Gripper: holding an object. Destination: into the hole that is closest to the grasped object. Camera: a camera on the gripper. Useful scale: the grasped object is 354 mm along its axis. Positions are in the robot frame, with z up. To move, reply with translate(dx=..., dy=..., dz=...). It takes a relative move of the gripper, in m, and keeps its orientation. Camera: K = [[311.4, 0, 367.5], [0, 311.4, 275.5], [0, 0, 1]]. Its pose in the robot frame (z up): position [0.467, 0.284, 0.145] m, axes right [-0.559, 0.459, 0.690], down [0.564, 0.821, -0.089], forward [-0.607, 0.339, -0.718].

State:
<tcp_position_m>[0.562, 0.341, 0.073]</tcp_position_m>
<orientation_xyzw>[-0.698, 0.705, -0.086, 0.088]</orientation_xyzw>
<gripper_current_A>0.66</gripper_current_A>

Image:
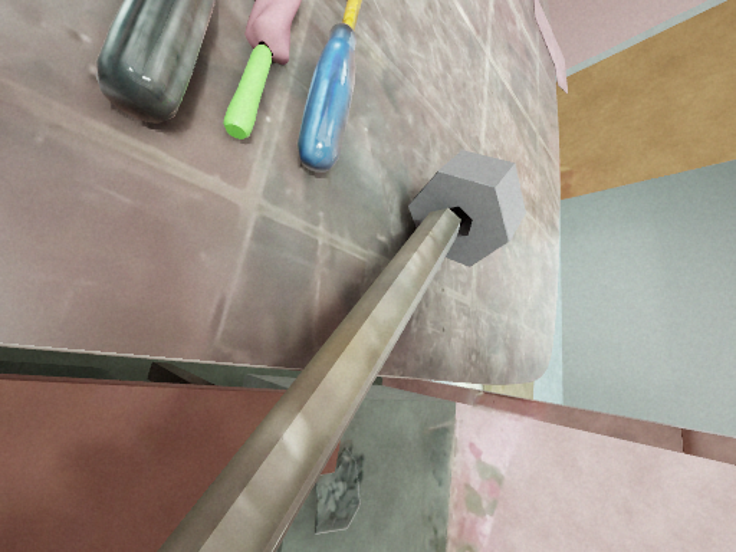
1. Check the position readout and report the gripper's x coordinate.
0.562 m
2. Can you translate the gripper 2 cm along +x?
translate(dx=0.020, dy=0.000, dz=0.000)
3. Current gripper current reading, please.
0.66 A
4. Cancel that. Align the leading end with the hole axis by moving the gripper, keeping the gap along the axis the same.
translate(dx=0.000, dy=0.004, dz=0.002)
